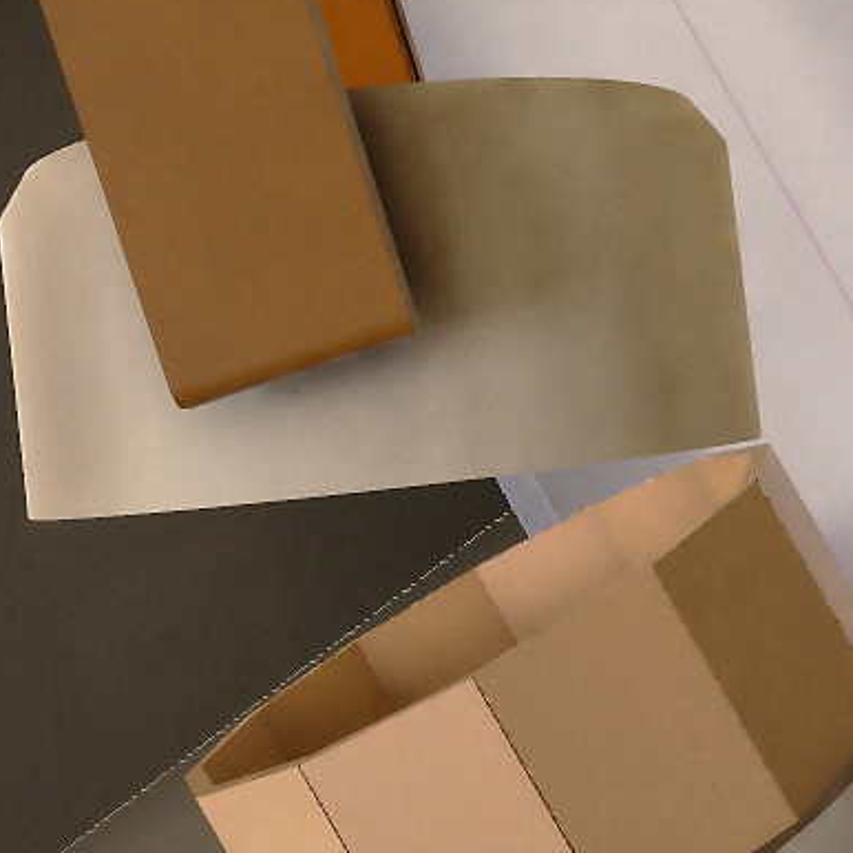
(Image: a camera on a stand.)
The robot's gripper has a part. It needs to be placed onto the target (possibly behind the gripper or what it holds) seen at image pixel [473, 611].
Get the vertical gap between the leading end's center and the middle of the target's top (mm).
11.0 mm

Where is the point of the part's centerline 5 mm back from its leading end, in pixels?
(388, 407)

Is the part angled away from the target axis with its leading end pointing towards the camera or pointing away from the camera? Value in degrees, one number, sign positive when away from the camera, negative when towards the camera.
-1

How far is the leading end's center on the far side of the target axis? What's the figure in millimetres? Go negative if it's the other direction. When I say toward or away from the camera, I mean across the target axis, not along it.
0.0

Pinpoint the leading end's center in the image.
(396, 476)

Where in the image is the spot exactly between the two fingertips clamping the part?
(384, 364)

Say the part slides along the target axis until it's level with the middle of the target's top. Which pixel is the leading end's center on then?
(473, 611)

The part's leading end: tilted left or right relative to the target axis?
Left

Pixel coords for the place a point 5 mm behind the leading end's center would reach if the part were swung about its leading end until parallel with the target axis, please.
(361, 416)

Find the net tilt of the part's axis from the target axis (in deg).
24 degrees
